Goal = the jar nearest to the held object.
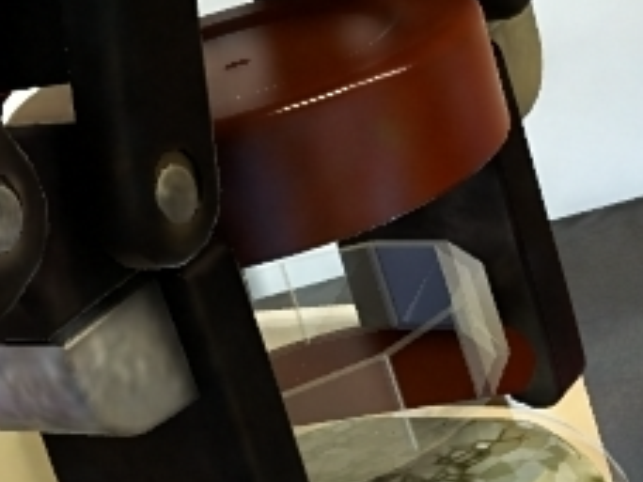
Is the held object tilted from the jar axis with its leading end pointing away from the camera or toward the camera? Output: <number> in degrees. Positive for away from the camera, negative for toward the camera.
+2.6

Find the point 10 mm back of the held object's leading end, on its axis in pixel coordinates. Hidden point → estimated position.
[239, 78]

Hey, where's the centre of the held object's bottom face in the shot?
[270, 181]

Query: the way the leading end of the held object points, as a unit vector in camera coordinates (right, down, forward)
[0.28, 0.92, 0.26]

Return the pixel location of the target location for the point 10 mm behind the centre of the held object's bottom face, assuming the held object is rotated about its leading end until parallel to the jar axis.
[235, 78]

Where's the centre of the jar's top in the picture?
[280, 322]

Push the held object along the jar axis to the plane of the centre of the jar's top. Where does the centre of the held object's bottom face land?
[317, 321]

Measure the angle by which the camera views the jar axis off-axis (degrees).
71.9 deg

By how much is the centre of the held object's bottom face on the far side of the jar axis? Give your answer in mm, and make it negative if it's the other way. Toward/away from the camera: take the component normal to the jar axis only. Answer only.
-3.0

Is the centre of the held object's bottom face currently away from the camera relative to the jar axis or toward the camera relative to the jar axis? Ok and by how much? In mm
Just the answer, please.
Toward, 3.0 mm

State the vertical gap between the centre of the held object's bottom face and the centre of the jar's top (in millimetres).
14.0 mm

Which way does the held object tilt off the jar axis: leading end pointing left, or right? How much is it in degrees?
Left, 2.0 deg

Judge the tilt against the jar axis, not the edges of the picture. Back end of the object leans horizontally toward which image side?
Right

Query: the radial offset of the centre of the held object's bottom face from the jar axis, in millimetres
4.5 mm
